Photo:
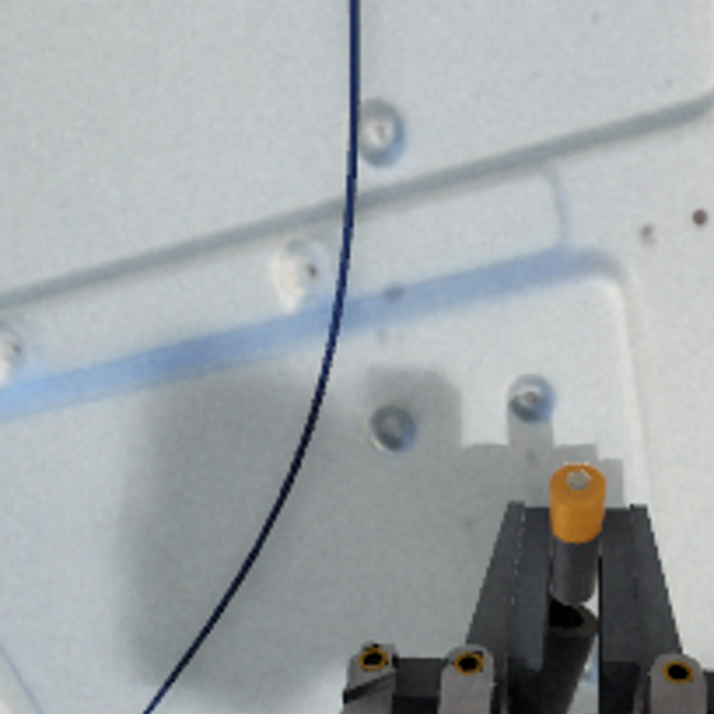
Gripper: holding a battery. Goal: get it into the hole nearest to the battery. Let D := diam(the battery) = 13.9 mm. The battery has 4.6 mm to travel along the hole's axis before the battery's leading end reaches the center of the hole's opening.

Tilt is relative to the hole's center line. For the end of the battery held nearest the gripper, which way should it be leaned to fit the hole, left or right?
right
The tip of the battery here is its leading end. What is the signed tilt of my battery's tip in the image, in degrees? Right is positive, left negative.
9°
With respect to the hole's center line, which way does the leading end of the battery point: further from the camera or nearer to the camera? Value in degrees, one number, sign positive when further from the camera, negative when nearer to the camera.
+35
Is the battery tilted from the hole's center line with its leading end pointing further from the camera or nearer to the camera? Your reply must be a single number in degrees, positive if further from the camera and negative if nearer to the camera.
+35
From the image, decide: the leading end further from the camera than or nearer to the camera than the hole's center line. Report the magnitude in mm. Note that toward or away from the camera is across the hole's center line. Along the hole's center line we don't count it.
Unclear from this view: probably between 5.0 mm further and 15.0 mm further. A closer look or another angle would help.
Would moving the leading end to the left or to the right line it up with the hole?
left
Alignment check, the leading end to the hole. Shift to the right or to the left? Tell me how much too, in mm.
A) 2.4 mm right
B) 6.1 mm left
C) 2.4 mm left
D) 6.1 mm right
C
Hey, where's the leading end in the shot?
(573, 587)
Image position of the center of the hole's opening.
(556, 613)
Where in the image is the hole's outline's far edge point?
(560, 601)
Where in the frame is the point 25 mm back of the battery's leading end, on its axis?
(575, 539)
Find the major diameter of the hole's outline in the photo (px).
57
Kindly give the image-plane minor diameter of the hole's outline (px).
25
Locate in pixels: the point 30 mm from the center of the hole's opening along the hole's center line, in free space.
(587, 521)
